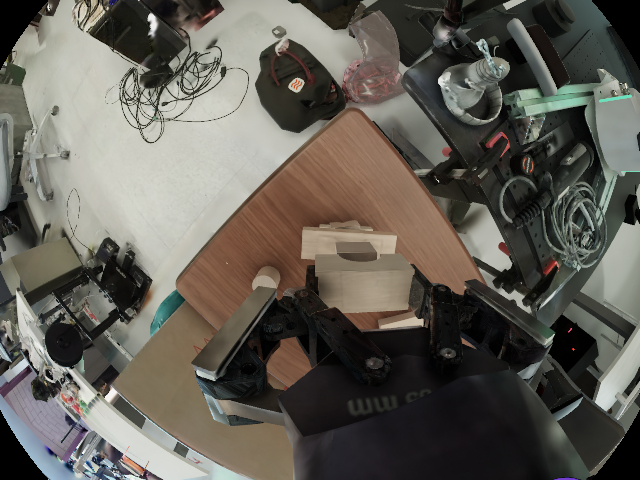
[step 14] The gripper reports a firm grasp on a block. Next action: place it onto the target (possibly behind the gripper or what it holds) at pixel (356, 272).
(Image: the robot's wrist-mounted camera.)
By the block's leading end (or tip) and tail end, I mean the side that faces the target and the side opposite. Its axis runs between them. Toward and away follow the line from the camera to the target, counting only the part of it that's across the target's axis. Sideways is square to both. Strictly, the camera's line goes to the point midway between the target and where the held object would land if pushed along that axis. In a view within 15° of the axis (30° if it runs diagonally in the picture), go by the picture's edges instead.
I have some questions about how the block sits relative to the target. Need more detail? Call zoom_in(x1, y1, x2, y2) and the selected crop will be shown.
zoom_in(260, 190, 400, 330)
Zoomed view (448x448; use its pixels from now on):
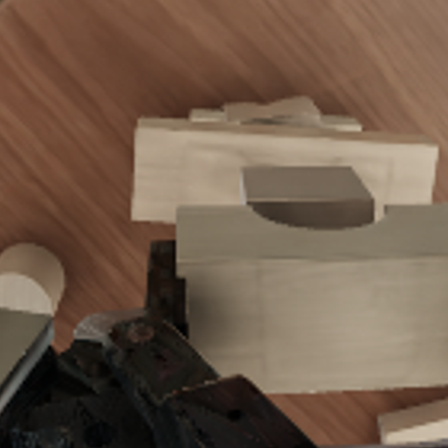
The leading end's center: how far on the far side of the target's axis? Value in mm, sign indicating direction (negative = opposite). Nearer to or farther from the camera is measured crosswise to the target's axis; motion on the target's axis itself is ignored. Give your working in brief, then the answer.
Leading end at (313, 265), target at (309, 263)
Gap along the axis ≈ 2.5 mm
Pushed straight on, it lands at (312, 261)
Its miss has a component of 0.8 px nearer to the camera
Scale that way ≈ 4.07 px/mm
Offset = 0.8 / 4.07 = 0.2 mm
=> -0.2
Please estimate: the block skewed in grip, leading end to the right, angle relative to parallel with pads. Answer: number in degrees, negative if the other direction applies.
0
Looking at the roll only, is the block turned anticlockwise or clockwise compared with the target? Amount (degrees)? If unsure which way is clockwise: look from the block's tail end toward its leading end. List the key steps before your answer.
Across its leading end, its midline runs from (176, 267) to (443, 261)
Matched to the target, that would run from (176, 268) to (444, 260)
So it's rolled about 1° clockwise
=> Clockwise, 1°
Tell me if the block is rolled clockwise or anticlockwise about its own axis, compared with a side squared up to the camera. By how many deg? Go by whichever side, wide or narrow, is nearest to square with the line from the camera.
Clockwise, 23°
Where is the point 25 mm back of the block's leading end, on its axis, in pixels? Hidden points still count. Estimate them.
(334, 318)
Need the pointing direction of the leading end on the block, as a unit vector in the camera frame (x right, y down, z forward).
[-0.02, -0.29, 0.96]
